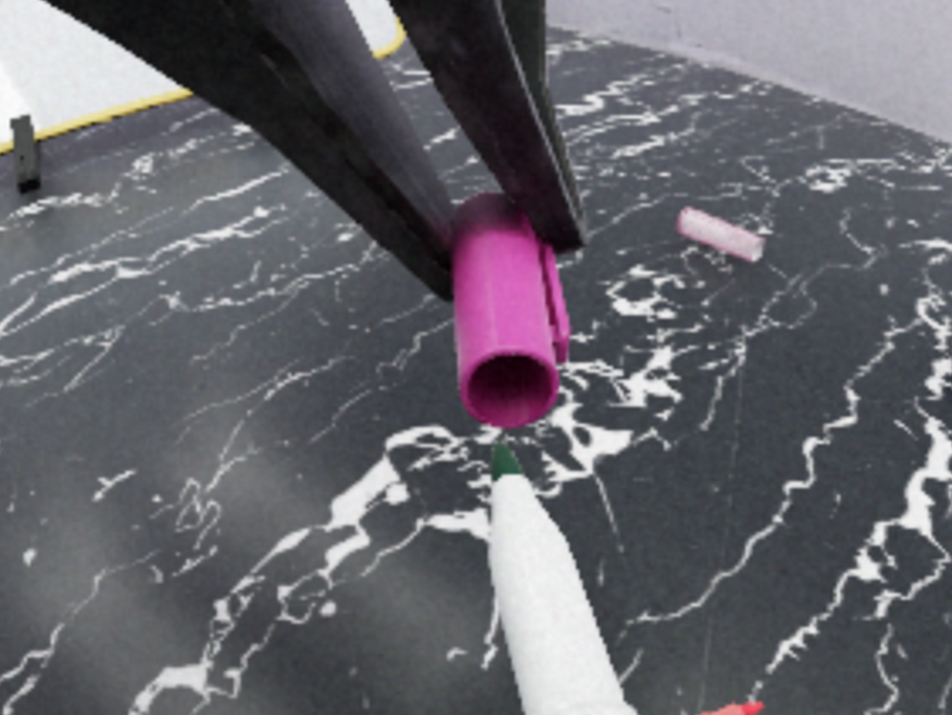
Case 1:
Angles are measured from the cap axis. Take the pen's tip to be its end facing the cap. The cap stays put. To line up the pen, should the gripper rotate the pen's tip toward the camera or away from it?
Rotate the tip 3° away from the camera.

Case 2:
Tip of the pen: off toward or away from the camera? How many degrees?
Toward, 3°

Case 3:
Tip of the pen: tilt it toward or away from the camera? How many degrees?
Away, 3°

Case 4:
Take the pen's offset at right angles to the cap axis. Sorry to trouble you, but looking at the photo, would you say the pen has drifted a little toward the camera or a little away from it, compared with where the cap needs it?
away

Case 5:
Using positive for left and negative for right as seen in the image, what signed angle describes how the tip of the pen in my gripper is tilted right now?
5°

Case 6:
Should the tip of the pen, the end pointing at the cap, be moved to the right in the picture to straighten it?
Yes

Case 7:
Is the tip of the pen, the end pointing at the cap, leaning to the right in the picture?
No

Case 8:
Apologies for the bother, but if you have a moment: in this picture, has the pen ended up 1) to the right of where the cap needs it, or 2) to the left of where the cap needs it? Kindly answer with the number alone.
2

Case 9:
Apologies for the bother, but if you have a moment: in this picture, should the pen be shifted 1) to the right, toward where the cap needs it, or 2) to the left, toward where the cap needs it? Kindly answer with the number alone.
1
